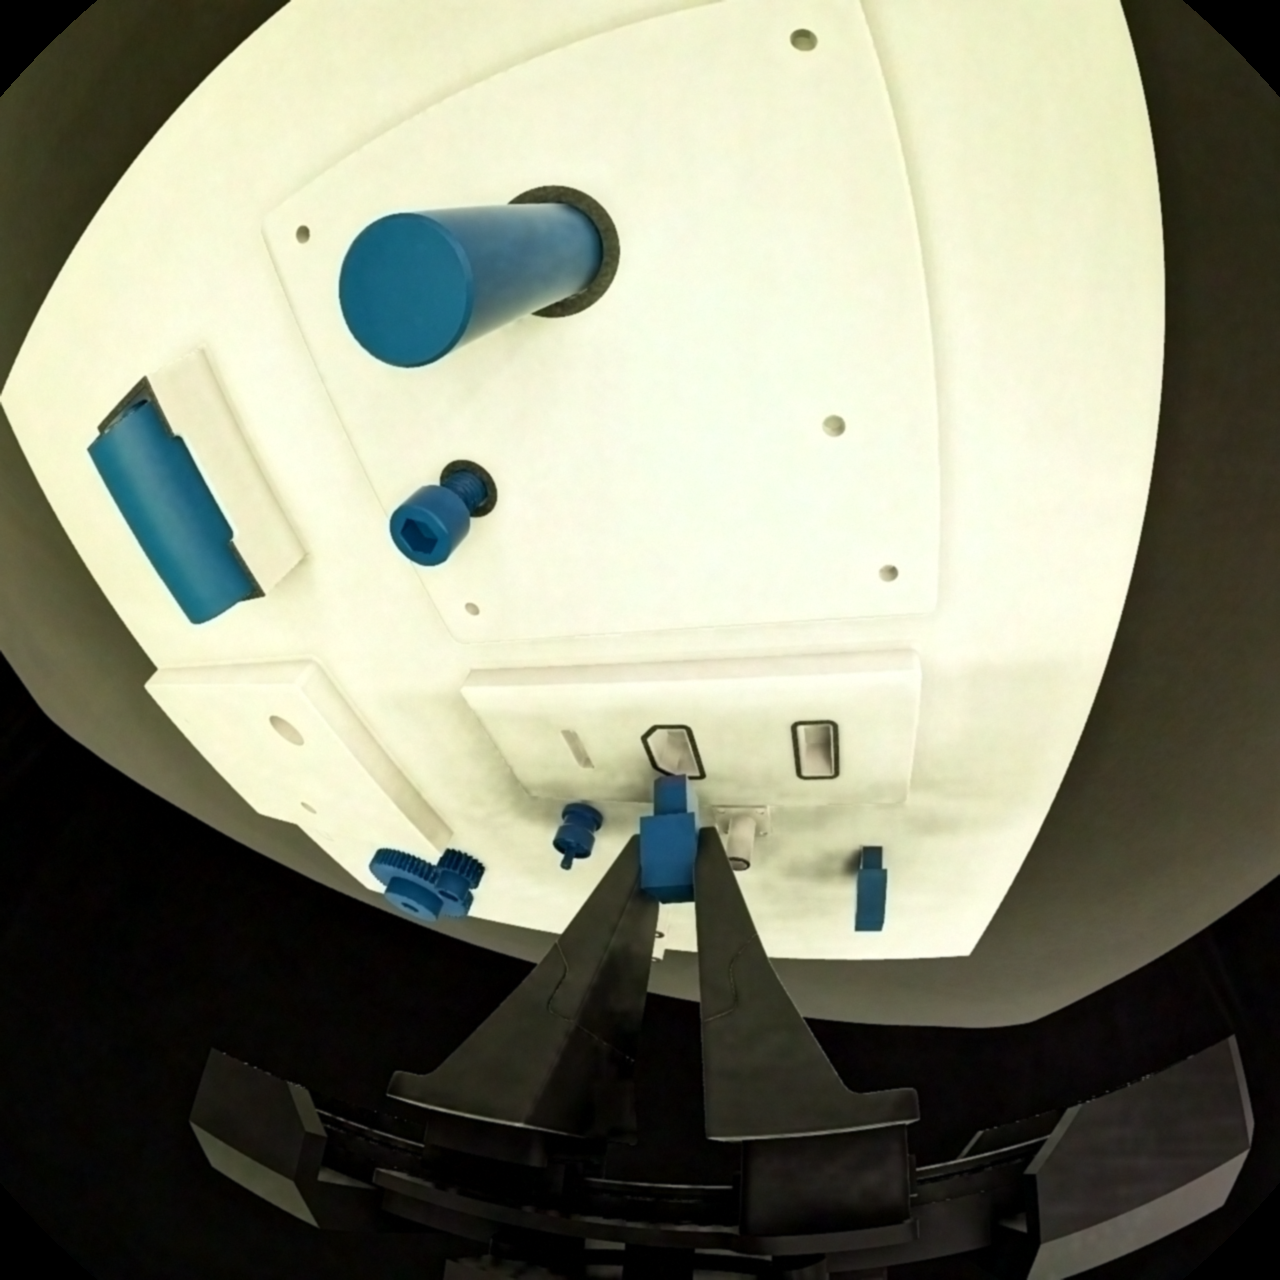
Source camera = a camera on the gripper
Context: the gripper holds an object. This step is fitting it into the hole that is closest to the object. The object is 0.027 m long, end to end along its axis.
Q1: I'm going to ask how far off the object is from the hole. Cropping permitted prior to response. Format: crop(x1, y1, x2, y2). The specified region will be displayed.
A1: crop(540, 670, 830, 960)
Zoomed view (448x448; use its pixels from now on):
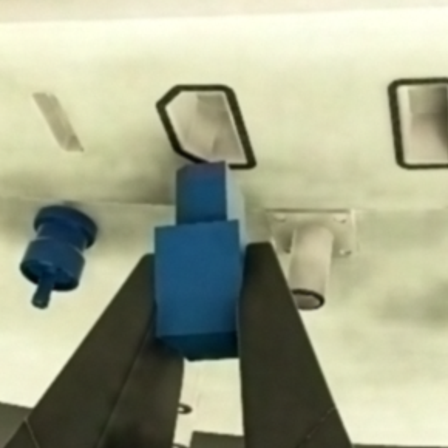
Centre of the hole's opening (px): (205, 129)
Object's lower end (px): (210, 182)
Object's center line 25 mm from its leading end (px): (213, 337)
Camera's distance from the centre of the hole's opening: 15.1 cm
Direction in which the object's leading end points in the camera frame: [0.00, -0.80, 0.60]
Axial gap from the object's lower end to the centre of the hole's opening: 12.3 mm
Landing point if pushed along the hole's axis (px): (224, 122)
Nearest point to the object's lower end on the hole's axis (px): (190, 188)
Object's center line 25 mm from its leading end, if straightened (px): (176, 323)
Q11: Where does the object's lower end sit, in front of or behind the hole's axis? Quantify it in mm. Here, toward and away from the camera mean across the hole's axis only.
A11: In front, 3.0 mm
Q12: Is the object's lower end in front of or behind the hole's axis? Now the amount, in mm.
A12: In front, 3.0 mm
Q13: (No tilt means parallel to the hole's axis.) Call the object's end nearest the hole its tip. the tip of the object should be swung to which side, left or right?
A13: right
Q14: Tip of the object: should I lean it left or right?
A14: Right.
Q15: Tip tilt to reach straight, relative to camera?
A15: 11° away from the camera.
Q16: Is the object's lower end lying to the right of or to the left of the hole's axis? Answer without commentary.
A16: Right
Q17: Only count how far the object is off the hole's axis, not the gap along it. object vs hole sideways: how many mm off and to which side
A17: 2.8 mm, right
